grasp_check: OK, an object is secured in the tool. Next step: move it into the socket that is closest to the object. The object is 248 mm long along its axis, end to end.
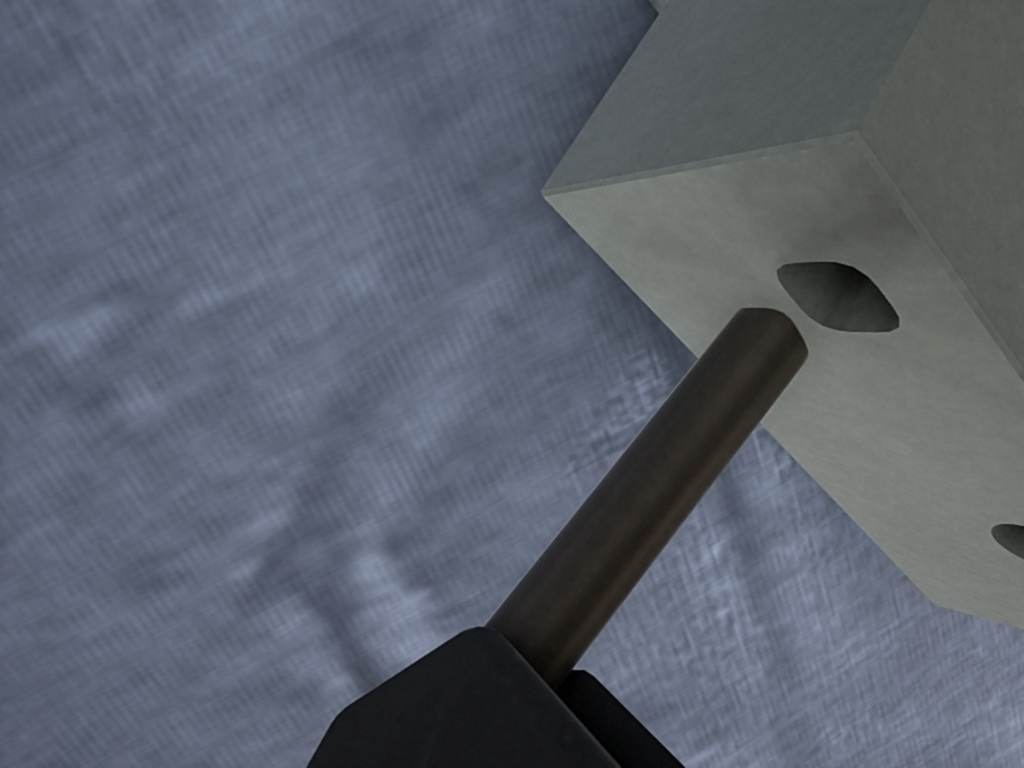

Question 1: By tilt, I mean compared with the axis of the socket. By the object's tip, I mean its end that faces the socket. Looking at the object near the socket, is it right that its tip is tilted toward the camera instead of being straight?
No

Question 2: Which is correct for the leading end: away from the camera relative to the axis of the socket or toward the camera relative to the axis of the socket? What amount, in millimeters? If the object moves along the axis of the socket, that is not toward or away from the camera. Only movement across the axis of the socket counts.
Toward, 0.3 mm

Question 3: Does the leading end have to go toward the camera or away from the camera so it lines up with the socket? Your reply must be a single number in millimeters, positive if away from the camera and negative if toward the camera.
0.3

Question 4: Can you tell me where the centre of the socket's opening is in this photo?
[836, 298]

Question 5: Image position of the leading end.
[776, 328]

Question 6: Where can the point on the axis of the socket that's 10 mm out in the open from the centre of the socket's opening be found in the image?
[787, 390]

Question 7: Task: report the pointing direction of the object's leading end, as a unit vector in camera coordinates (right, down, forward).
[0.63, -0.71, 0.32]

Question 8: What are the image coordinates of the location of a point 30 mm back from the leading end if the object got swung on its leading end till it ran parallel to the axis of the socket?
[608, 632]

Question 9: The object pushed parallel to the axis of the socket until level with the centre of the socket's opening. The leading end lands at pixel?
[803, 280]

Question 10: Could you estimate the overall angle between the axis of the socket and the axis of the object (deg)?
9.1°
